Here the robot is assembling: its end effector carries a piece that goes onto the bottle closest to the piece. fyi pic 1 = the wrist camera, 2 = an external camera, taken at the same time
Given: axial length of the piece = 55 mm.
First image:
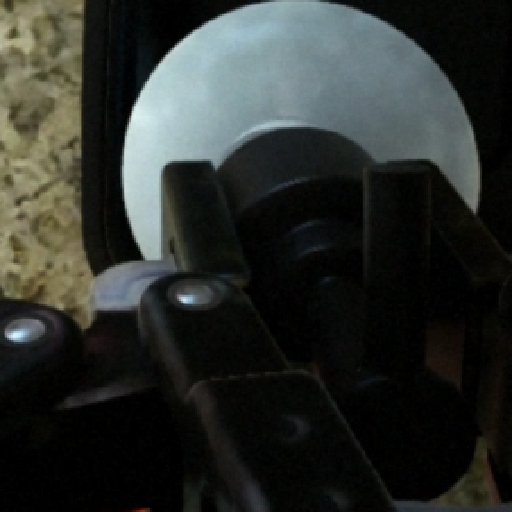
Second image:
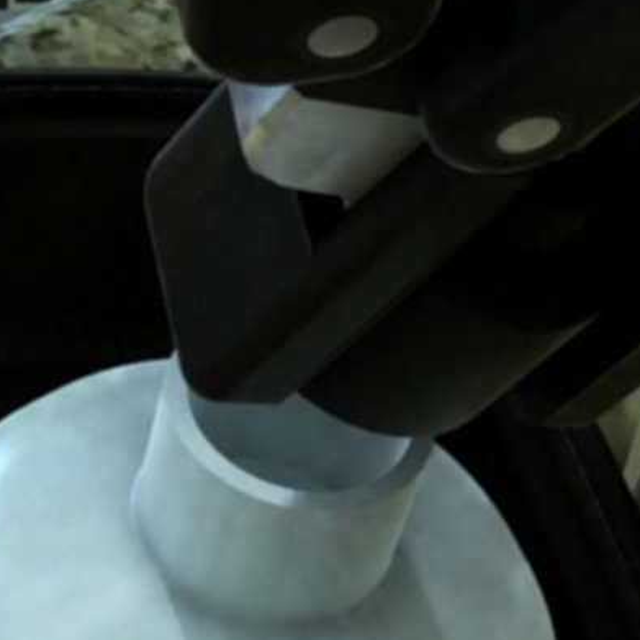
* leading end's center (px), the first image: x=295, y=212
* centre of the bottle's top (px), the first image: x=282, y=202
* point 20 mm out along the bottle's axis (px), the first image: x=273, y=222
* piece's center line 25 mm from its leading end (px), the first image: x=333, y=298
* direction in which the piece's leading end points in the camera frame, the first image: [0.00, -0.28, 0.96]
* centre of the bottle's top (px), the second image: x=300, y=402
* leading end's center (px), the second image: x=361, y=291
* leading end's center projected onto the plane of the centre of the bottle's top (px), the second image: x=328, y=396
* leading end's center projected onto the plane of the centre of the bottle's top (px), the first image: x=299, y=200
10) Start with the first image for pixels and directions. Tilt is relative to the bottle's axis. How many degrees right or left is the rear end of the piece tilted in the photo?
13.5° right.
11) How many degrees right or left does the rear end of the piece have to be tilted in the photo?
13.5° left.
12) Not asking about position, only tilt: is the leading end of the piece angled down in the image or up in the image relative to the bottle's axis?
up
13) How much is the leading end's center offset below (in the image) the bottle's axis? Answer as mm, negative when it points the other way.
-0.4
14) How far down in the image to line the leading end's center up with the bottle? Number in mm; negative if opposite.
0.4
